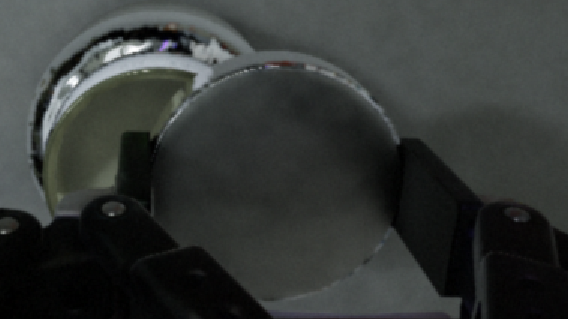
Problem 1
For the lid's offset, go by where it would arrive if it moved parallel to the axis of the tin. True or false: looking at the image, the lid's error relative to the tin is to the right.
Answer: True
